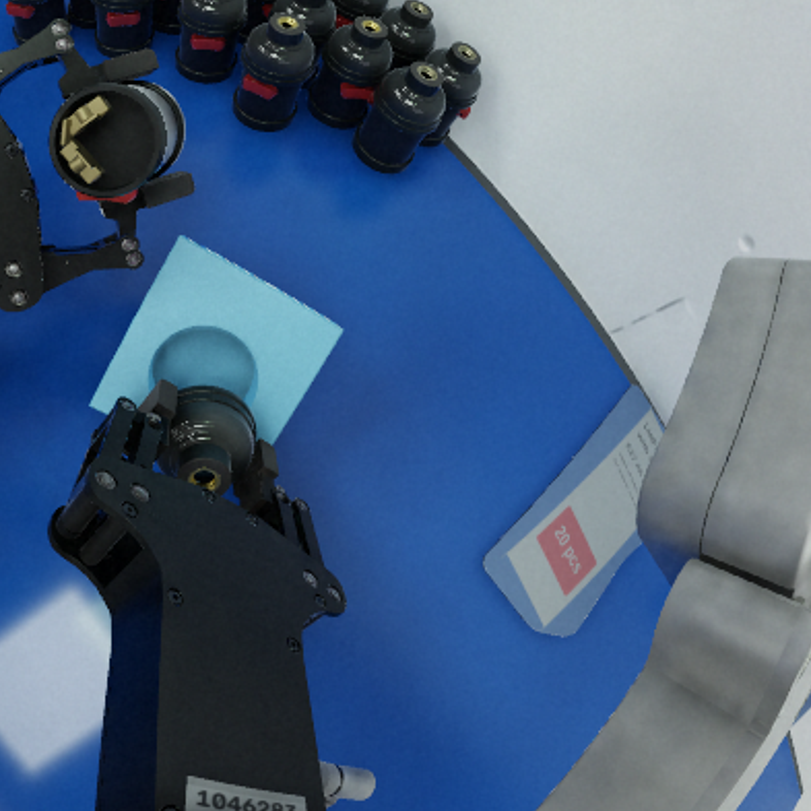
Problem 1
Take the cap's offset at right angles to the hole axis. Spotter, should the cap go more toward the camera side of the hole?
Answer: Yes

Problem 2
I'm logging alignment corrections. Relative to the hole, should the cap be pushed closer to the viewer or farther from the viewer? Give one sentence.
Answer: It should be pushed closer to the viewer.

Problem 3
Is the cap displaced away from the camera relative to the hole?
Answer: Yes

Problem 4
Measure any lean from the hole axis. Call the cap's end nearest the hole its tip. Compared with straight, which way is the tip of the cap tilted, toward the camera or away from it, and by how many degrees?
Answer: Toward the camera, 15°

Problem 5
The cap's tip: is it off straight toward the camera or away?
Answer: Toward, by 15°.
